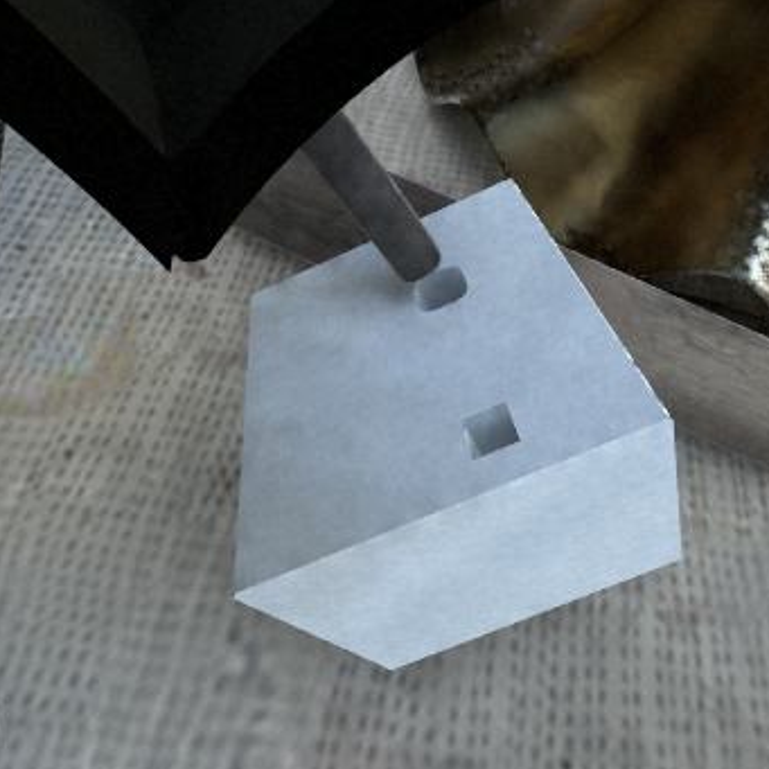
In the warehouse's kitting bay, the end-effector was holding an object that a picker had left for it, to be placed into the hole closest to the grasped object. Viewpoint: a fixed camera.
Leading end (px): x=423, y=267
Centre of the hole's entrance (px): x=440, y=288
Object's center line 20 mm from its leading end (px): x=340, y=154
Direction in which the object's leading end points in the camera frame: [0.51, 0.66, 0.55]
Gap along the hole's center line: 3.7 mm
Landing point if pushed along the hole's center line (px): x=432, y=284
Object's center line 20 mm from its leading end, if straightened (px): x=364, y=151
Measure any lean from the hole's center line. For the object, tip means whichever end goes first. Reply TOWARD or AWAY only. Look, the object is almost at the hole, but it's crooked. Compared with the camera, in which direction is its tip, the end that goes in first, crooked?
TOWARD
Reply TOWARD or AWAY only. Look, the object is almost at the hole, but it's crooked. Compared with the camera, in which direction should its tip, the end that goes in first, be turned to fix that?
AWAY
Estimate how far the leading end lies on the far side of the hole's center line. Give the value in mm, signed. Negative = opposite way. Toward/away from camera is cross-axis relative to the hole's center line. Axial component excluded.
1.7
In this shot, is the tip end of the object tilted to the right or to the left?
It's tilted to the right.
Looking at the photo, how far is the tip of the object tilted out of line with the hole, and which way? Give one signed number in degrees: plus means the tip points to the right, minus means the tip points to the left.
9°
